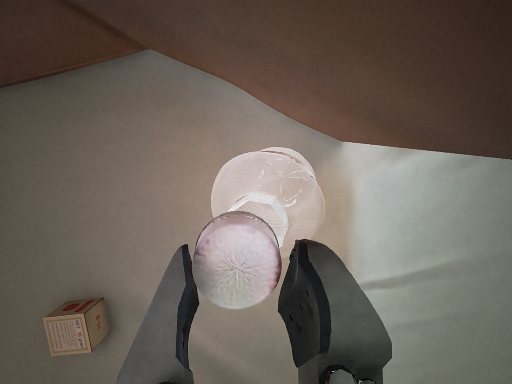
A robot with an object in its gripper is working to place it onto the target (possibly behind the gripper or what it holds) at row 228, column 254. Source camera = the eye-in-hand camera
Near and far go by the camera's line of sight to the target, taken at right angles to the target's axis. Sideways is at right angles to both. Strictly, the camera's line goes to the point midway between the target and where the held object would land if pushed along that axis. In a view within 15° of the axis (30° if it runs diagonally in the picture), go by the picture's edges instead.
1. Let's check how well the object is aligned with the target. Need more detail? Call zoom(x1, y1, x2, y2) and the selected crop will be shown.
zoom(160, 190, 310, 340)
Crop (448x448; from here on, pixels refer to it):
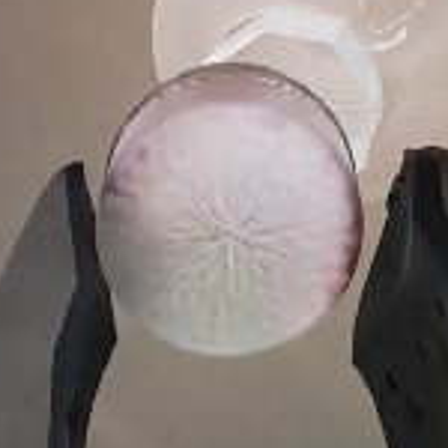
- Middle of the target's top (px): [283, 114]
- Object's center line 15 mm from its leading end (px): [234, 219]
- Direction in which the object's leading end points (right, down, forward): [-0.07, -0.11, 0.99]
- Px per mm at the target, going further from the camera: 6.9

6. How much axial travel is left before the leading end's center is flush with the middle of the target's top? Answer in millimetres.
Hard to tell when looking along the axis: about 8 to 25 mm. A look from the side would help.
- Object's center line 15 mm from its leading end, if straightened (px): [213, 220]
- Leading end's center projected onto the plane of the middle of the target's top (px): [242, 163]

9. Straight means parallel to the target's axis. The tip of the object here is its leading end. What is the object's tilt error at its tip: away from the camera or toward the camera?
The tip is off by 5° away from the camera.

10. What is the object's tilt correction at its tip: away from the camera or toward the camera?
The tip needs 5° toward the camera.

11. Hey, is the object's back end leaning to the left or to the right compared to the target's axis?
Right

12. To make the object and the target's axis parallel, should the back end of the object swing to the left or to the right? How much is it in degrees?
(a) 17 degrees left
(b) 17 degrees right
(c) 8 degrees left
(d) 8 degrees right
c

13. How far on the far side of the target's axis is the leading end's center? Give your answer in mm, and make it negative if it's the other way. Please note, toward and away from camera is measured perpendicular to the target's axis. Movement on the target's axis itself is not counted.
9.1

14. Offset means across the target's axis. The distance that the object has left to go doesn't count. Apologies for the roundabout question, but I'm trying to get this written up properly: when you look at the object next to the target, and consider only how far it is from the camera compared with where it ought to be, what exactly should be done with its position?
Move it closer to the camera
